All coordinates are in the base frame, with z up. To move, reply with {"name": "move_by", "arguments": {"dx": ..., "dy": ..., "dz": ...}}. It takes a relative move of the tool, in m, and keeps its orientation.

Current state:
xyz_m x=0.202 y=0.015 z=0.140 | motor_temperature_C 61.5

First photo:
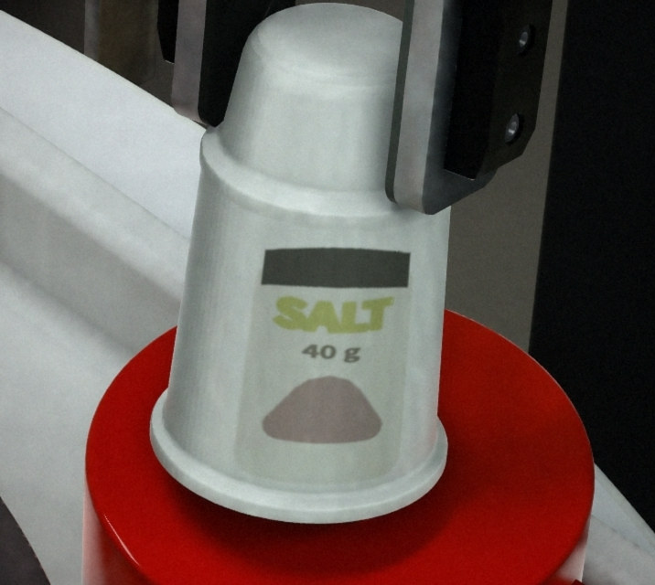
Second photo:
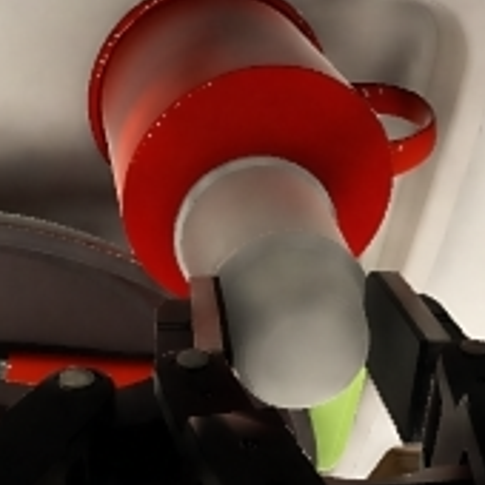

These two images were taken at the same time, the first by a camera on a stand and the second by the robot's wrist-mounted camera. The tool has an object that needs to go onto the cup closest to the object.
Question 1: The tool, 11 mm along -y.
{"name": "move_by", "arguments": {"dx": 0.000, "dy": -0.011, "dz": 0.000}}

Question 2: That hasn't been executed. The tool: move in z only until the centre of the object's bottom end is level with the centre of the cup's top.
{"name": "move_by", "arguments": {"dx": 0.000, "dy": 0.000, "dz": -0.007}}

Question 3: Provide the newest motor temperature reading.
61.5 C
